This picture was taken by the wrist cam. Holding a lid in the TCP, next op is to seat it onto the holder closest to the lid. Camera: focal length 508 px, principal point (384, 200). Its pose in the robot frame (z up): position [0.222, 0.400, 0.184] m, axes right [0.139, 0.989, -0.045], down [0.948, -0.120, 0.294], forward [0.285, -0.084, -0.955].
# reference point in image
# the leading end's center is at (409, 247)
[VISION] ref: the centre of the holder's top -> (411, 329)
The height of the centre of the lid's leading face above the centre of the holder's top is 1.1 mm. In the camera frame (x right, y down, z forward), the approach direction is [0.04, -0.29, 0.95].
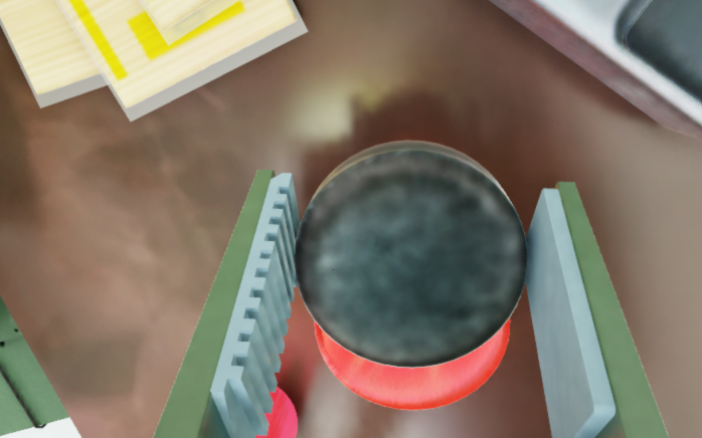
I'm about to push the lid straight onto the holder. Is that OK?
Not yet. Shift the lid 23.2 mm further from the camera. Then slide it straight on.
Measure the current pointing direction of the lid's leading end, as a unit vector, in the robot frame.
[0.02, -0.01, -1.00]
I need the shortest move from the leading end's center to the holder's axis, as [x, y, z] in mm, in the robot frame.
[23.1, -2.4, 0.0]
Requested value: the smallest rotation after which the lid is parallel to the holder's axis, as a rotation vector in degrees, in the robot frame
[1, 1, 0]
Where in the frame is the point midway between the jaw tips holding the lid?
(411, 217)
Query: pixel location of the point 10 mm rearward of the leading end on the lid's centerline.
(409, 263)
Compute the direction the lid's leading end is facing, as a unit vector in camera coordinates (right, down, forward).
[0.04, -0.28, 0.96]
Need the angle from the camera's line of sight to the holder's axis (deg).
31.2°
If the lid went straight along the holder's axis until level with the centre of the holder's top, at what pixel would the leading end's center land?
(409, 245)
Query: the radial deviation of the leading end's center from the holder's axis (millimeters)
23.2 mm
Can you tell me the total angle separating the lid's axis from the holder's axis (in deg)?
1.2°
